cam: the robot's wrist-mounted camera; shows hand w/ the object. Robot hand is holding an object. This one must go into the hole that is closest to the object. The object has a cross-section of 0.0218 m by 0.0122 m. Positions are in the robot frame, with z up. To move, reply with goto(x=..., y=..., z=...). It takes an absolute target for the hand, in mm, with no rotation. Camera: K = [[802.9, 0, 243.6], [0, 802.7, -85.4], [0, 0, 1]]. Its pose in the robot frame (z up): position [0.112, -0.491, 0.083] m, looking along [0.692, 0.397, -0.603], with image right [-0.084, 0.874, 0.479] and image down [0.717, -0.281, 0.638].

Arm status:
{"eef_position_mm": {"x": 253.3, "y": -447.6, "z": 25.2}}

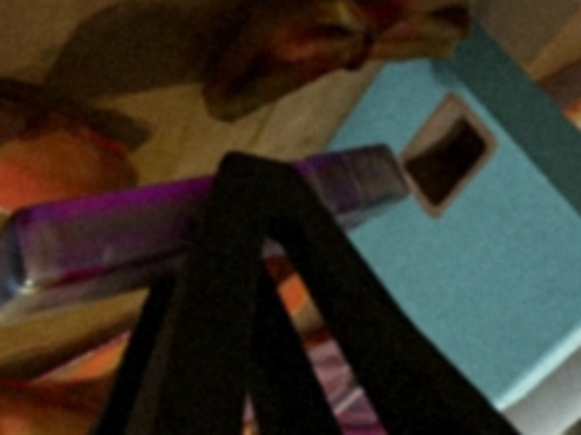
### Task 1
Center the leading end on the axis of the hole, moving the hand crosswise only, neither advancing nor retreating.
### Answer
goto(x=254.5, y=-448.1, z=21.5)
